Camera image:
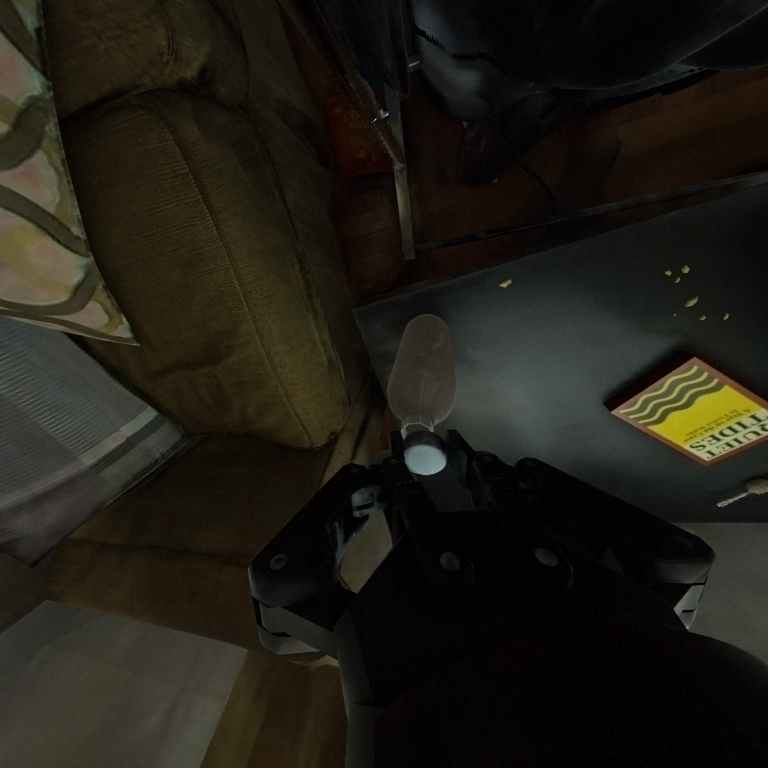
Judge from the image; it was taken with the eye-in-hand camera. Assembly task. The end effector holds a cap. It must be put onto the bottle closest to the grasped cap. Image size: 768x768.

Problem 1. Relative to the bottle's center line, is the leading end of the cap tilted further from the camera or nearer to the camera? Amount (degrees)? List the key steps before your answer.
If it were straight, the cap would be seen about 47° from end-on
It's seen about 45° from end-on
Its rear end leans 47 - 45 = 2° nearer to the camera, so its leading end points further from the camera
So: 2° further
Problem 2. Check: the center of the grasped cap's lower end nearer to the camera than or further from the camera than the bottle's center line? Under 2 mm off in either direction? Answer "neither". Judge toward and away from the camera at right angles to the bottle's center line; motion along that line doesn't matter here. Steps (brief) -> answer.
Leading end at (423, 446), bottle at (417, 434)
Gap along the axis ≈ 11.6 mm
Pushed straight on, it lands at (424, 434)
Its miss has a component of 0.6 px nearer to the camera
Scale that way ≈ 0.97 px/mm
Offset = 0.6 / 0.97 = 0.6 mm
So: neither
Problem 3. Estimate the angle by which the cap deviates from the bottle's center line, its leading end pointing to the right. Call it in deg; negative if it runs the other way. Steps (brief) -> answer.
Leading end at (423, 446)
10 mm back along its center line: (423, 457)
If it were straight, that would be at (423, 457)
The difference has a component of 0.0 px to the right
At about 1.53 px/mm, that's 0.0 / 1.53 = 0.0 mm
Its rear end leans asin(0.0 / 10) = 0° that way
So: 0
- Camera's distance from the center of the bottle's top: 18.4 cm
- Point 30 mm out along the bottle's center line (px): (414, 467)
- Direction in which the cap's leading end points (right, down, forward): [0.17, -0.51, 0.85]
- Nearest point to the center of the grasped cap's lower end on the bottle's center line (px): (416, 446)
